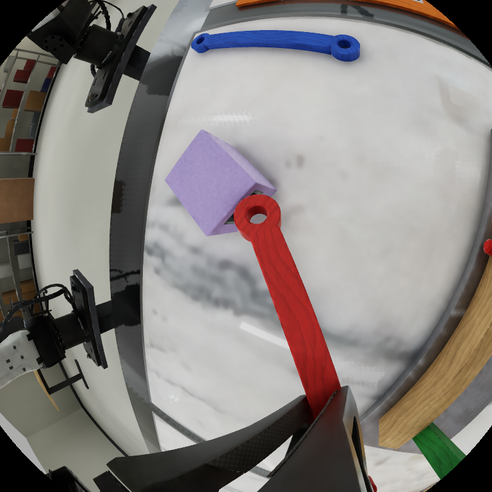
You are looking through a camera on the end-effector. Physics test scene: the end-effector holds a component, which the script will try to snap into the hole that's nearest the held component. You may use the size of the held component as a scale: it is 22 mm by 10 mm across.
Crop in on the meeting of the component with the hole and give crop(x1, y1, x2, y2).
crop(170, 110, 440, 380)
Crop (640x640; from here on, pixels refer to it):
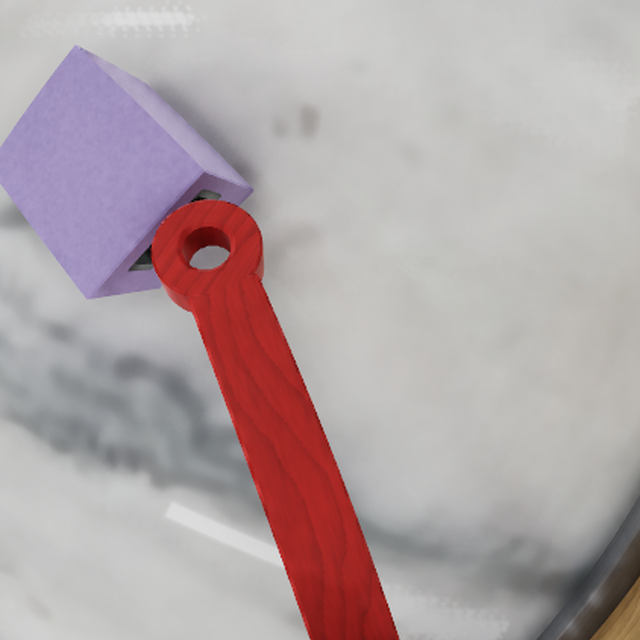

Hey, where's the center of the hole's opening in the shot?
[175, 232]

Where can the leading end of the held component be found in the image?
[191, 215]

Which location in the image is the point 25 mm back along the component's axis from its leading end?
[233, 317]

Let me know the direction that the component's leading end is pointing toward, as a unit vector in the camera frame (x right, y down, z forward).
[-0.31, -0.87, 0.38]

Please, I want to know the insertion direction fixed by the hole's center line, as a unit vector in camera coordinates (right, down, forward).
[-0.63, -0.76, 0.19]

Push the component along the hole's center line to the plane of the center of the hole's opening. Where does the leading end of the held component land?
[179, 201]

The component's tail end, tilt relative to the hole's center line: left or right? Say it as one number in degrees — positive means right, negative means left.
-16

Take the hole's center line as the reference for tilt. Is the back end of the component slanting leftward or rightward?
It slants leftward.

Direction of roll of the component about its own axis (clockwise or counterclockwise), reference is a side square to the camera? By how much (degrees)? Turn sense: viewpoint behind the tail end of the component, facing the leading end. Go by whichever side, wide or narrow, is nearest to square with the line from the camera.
clockwise, 3 deg

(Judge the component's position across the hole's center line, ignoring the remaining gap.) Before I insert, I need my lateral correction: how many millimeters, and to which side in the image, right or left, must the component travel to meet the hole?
5.4 mm, left

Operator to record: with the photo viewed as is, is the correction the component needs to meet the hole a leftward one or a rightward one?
Leftward

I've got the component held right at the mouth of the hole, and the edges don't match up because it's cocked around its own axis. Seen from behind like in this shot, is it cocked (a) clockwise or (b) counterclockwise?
a

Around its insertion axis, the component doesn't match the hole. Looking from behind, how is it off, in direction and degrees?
Clockwise by 27°

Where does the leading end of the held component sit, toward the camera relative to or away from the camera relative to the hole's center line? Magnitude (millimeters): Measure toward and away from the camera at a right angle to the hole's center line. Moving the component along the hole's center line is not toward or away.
toward, 13.1 mm

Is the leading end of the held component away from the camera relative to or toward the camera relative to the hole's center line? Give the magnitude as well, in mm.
toward, 13.1 mm

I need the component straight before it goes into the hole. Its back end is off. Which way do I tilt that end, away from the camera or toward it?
Away from the camera.

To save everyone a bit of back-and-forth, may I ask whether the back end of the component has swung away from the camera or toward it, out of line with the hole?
Toward
